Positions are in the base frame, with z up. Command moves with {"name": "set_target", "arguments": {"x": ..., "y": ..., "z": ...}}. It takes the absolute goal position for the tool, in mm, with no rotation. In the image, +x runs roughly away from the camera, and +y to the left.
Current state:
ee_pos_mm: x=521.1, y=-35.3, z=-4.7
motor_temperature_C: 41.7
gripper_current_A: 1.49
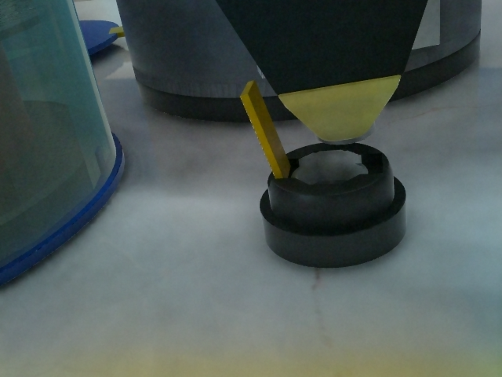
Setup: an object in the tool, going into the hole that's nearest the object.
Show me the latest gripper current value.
1.49 A
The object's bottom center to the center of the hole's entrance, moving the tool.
{"name": "set_target", "arguments": {"x": 506.0, "y": -28.4, "z": -10.1}}
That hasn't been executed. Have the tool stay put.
{"name": "set_target", "arguments": {"x": 521.1, "y": -35.3, "z": -4.7}}
